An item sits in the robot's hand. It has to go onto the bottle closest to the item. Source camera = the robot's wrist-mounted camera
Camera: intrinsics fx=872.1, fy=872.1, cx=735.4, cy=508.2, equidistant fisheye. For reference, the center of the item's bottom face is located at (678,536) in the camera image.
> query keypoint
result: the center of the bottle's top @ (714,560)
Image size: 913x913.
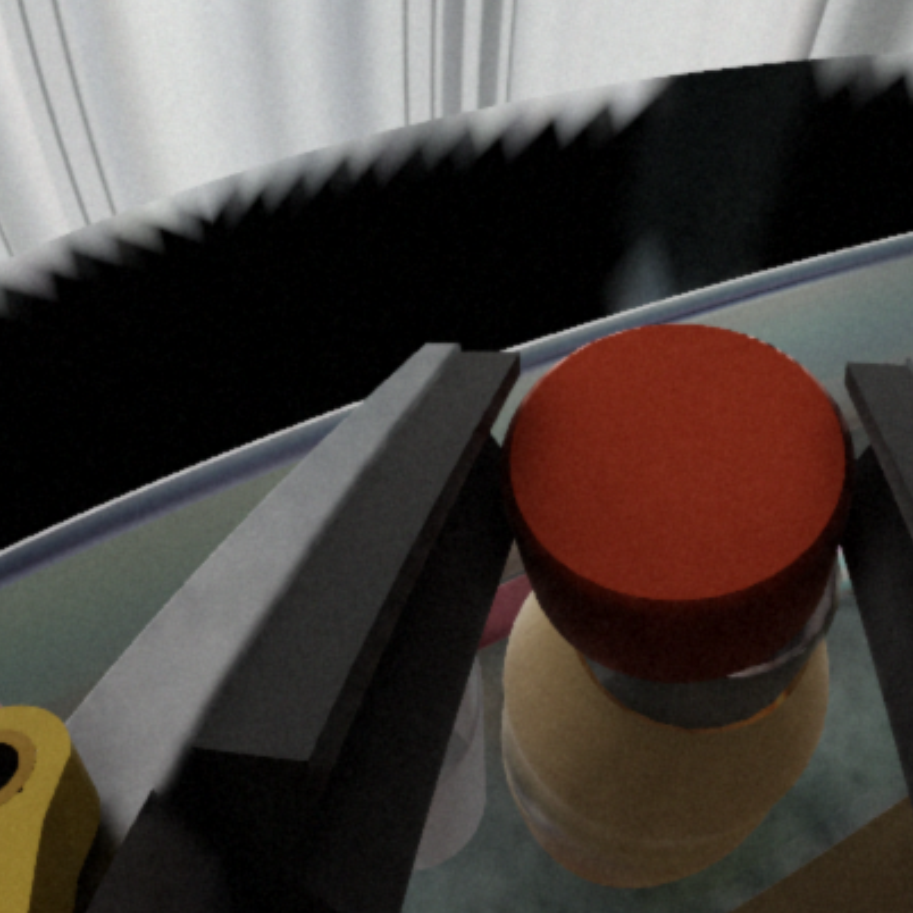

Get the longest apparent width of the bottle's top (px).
264 px

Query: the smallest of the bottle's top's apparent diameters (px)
227 px

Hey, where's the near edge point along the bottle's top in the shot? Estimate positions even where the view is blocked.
(673,677)

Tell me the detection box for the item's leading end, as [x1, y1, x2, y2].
[525, 414, 832, 682]

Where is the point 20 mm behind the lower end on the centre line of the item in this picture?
(677,446)

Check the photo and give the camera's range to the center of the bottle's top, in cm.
11.8 cm

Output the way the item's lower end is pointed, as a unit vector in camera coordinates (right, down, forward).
[-0.05, 0.52, 0.85]

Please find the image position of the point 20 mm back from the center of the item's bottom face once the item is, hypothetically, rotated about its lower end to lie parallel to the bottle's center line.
(708,446)

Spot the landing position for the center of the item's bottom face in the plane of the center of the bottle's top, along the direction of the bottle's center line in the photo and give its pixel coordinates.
(672,555)

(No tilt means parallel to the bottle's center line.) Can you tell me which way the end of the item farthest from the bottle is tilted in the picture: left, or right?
Left

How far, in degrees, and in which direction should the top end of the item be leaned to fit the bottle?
9.1° to the right

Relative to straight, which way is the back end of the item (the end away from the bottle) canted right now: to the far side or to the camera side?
Camera side

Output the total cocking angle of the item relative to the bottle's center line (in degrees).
9.9°
